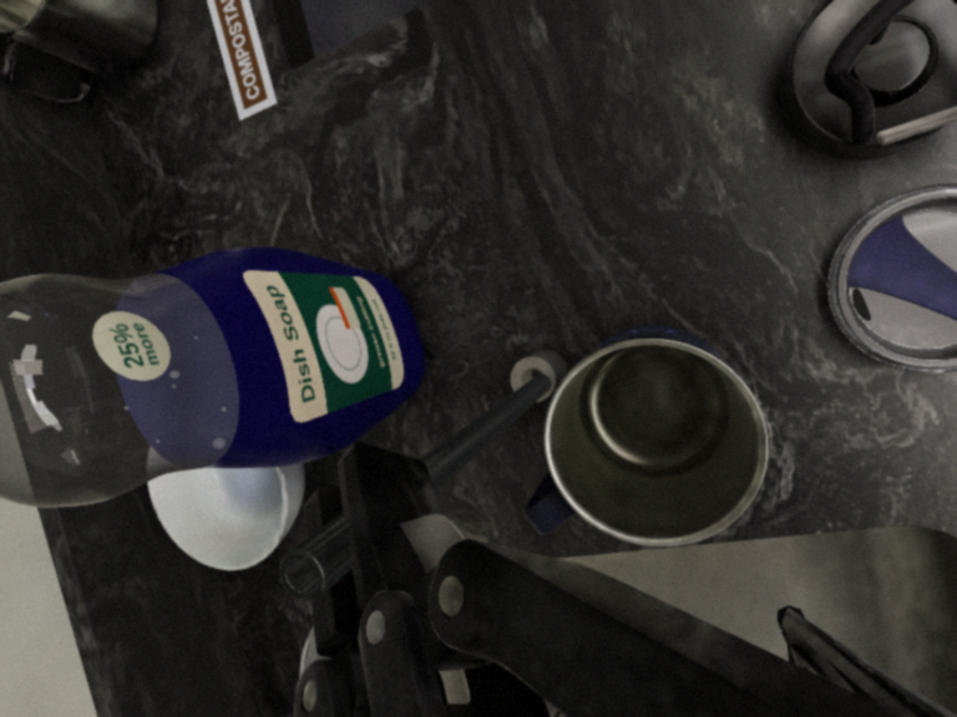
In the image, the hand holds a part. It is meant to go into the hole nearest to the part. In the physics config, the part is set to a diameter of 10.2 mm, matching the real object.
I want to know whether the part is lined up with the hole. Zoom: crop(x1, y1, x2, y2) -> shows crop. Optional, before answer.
crop(470, 330, 600, 460)
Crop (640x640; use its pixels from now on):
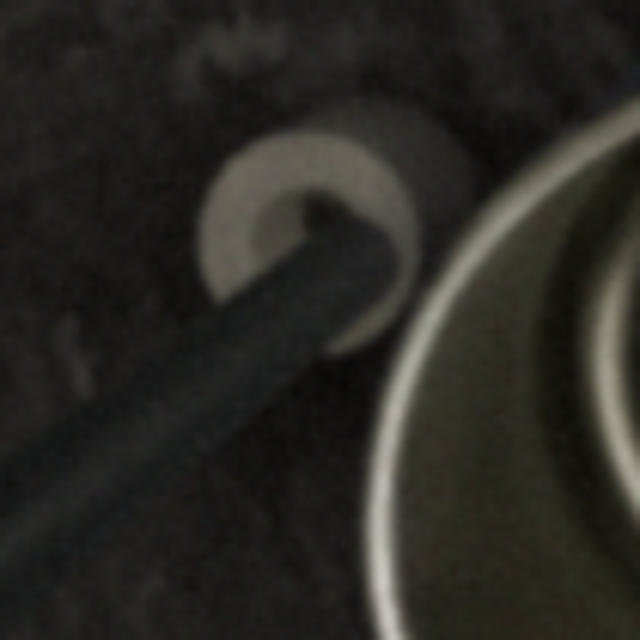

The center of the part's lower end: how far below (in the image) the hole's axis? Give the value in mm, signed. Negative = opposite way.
1.4

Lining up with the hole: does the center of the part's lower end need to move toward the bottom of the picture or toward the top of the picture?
up

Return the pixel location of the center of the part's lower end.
(354, 262)

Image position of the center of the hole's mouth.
(307, 244)

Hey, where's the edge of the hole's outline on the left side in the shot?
(250, 241)

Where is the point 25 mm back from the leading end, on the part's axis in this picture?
(304, 302)

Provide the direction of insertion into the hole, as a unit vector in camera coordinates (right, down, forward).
[0.31, -0.12, 0.94]

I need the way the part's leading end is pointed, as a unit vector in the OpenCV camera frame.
[0.32, -0.13, 0.94]

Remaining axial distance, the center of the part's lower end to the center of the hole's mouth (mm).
Unclear from this far: roughly 0 to 29 mm. A closer look would help.

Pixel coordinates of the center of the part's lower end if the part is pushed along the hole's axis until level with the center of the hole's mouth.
(358, 259)

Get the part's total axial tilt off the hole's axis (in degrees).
1
